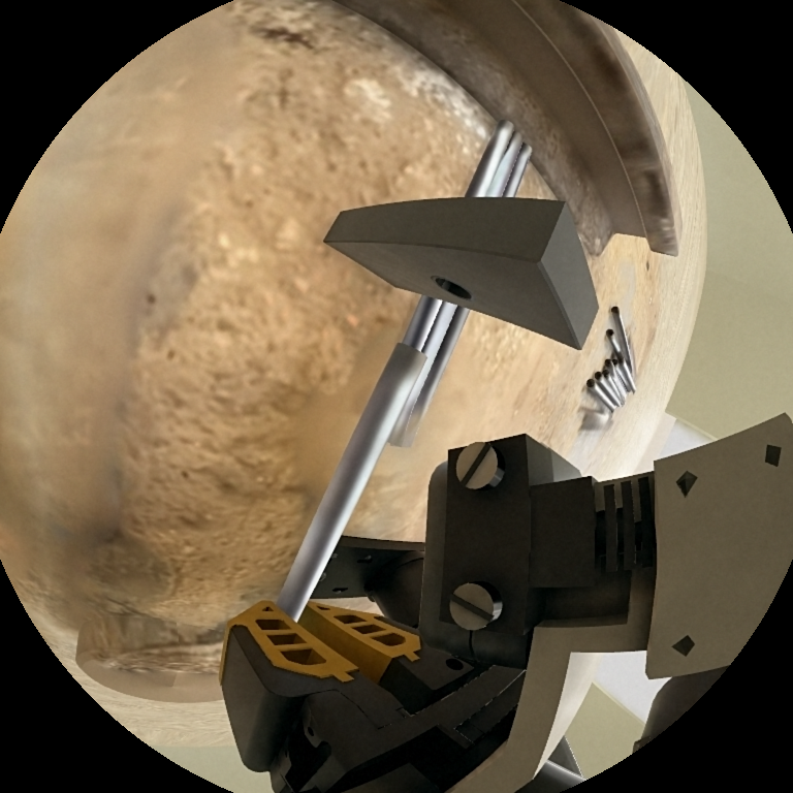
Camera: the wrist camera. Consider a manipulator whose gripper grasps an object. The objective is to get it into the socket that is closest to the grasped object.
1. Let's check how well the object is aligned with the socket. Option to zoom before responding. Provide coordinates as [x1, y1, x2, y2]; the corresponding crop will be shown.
[330, 230, 560, 460]
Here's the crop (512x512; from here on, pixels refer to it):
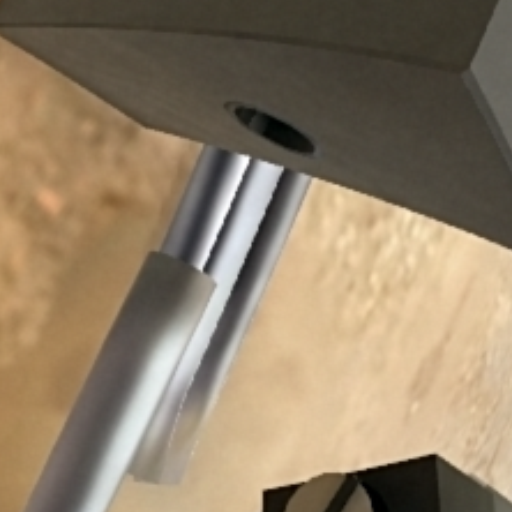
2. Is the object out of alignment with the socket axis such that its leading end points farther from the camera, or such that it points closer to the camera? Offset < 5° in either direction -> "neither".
Farther
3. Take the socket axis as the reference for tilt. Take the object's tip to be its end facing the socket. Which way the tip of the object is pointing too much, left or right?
It points too much to the left.
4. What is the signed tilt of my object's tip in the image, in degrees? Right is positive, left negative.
-1.7°
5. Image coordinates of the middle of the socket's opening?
[274, 130]
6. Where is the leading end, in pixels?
[182, 268]
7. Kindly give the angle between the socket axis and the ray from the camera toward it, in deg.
75.5°
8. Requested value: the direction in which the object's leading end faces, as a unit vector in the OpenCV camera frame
[0.44, -0.90, 0.02]
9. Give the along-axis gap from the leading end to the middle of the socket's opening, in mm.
25.0 mm
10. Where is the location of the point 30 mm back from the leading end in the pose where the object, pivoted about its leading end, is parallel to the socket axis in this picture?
[91, 444]
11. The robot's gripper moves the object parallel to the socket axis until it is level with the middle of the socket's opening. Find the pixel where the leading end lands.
[259, 122]
